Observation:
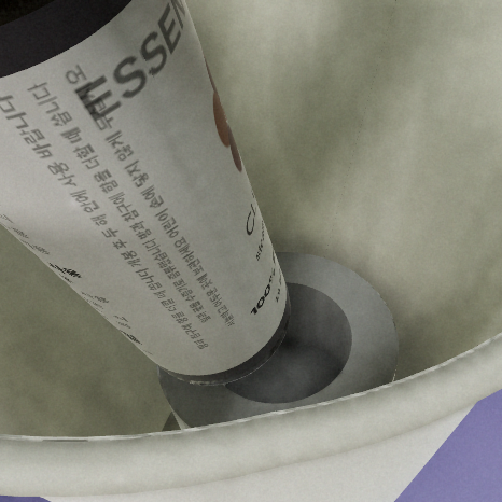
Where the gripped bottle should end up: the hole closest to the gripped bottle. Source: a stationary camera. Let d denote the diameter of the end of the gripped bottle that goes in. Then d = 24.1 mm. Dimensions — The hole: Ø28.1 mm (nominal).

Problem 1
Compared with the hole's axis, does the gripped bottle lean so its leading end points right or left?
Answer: right

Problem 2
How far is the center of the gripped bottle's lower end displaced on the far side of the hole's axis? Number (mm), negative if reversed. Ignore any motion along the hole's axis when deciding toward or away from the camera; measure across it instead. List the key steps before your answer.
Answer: Leading end at x=220, y=318, hole at x=279, y=338
Gap along the axis ≈ 14.6 mm
Pushed straight in, it lands at x=232, y=365
Its miss has a component of 18.0 px towards the camera
Scale that way ≈ 4.41 px/mm
Offset = 18.0 / 4.41 = 4.1 mm
Final answer: -4.1

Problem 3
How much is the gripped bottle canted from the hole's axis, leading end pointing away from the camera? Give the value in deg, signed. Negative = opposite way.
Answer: 9

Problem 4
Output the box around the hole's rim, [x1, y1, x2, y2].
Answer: [205, 282, 351, 403]

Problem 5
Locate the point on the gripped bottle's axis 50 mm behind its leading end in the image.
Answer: x=37, y=53

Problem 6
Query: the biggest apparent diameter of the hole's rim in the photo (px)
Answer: 147 px

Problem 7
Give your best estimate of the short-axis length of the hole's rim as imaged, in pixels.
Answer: 120 px

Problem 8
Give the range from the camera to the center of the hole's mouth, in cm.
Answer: 10.4 cm

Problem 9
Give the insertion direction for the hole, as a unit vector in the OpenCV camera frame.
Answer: [-0.05, 0.60, 0.80]
